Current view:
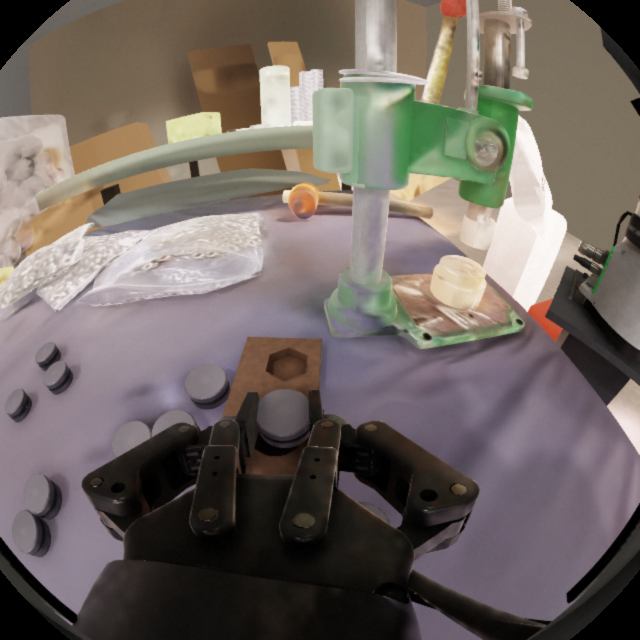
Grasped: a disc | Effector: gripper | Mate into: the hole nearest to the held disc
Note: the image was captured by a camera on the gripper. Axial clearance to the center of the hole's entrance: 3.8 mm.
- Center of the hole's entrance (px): (276,431)
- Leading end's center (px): (285,425)
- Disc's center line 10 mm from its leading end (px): (284,416)
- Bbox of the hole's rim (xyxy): [249, 408, 304, 456]
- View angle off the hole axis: 29°
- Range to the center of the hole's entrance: 18.0 cm
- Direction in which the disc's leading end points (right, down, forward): [0.00, 0.81, 0.59]
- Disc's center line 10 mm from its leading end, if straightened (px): (283,417)
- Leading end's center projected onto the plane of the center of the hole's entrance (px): (286,428)

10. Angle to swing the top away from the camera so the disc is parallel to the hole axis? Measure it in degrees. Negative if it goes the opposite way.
-3

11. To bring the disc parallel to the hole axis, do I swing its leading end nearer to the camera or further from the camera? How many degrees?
Further, 3°

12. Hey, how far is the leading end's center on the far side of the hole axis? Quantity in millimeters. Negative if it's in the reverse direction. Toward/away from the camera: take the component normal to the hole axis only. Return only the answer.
0.6
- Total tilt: 3°
